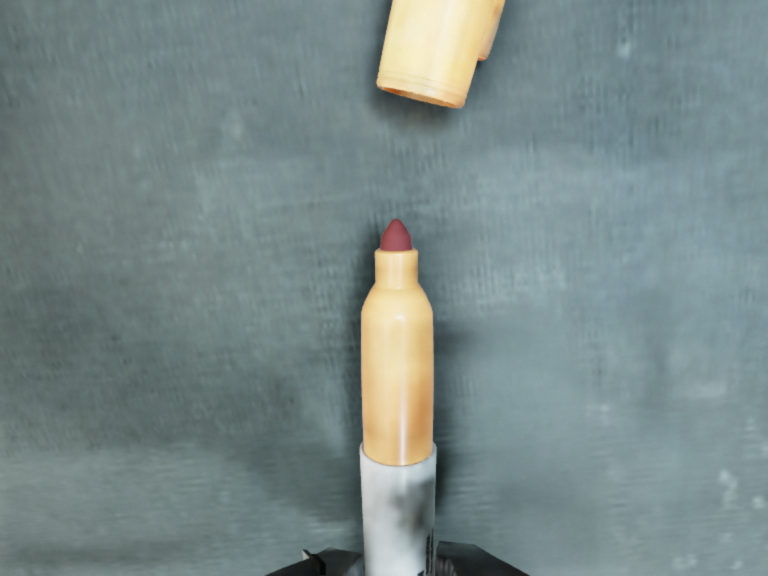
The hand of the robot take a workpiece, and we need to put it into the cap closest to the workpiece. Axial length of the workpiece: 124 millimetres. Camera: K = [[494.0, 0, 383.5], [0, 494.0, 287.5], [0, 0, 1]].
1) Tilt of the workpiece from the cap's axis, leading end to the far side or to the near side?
Far side

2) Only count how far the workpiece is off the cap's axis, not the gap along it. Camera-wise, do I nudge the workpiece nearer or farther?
farther

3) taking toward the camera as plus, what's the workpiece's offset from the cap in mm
+4.7 mm

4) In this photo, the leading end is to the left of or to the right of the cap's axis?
Right

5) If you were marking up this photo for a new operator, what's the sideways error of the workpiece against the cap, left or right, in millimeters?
Right, 0.9 mm
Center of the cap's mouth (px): (419, 97)
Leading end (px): (396, 218)
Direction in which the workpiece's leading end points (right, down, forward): [-0.01, -0.98, -0.22]
